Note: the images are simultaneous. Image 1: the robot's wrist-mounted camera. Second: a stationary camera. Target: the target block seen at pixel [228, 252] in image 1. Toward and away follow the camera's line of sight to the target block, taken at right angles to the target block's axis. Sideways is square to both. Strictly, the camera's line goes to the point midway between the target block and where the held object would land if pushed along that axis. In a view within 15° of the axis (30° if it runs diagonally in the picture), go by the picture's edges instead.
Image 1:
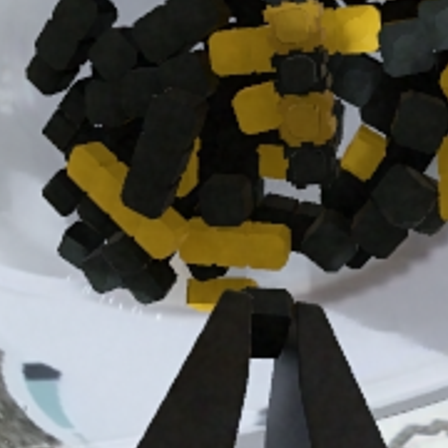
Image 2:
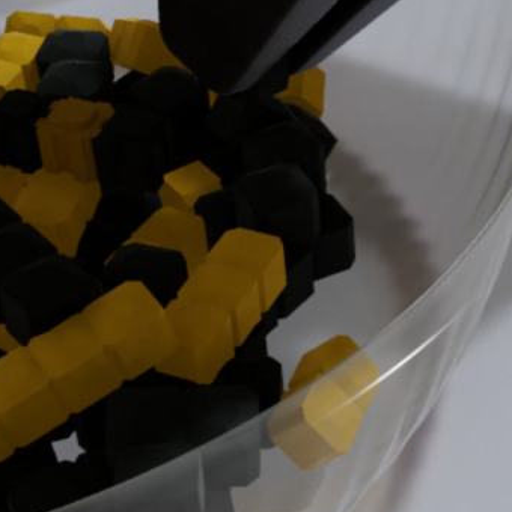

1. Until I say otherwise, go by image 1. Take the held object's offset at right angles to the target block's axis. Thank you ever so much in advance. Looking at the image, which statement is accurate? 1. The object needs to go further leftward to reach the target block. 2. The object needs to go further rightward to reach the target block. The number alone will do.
1
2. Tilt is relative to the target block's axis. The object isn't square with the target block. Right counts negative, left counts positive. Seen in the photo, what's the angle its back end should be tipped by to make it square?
14.9°
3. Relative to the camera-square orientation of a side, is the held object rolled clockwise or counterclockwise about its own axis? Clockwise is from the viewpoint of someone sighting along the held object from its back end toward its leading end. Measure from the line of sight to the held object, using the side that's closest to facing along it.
clockwise
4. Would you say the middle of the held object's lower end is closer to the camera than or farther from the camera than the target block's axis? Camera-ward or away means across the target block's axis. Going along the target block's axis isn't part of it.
closer
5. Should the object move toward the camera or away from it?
away
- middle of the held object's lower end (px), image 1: (262, 310)
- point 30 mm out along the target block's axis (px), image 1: (170, 346)
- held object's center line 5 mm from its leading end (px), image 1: (263, 330)
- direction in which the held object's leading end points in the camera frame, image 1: [0.01, -0.41, 0.91]
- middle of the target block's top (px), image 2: (216, 278)
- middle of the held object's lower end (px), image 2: (241, 83)
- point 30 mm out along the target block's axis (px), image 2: (188, 46)
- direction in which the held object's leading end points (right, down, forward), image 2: [-0.14, 0.85, 0.51]
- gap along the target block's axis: 19 mm
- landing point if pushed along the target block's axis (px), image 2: (255, 223)
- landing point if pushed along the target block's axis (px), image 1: (286, 253)
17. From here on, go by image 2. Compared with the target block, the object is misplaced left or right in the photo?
Right
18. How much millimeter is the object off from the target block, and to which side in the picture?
5 mm to the right
